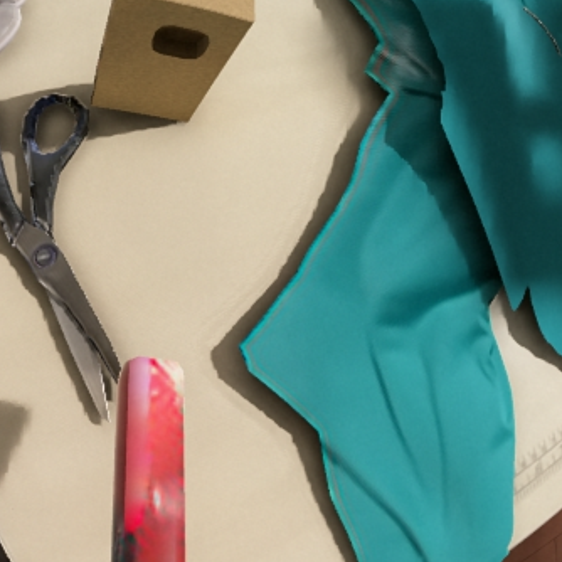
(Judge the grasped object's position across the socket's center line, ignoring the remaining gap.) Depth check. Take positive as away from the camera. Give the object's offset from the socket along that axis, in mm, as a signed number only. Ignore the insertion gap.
+3.2
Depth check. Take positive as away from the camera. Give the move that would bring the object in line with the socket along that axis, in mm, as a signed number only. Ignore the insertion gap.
-3.2
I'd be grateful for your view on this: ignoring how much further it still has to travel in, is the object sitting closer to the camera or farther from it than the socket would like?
farther
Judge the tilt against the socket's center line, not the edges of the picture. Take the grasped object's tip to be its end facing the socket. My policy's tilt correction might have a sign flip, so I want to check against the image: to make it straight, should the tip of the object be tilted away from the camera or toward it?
The tip should be tilted toward the camera.
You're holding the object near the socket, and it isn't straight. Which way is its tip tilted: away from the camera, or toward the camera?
away
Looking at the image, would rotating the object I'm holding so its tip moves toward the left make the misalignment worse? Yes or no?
Yes
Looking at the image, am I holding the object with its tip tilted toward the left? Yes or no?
Yes
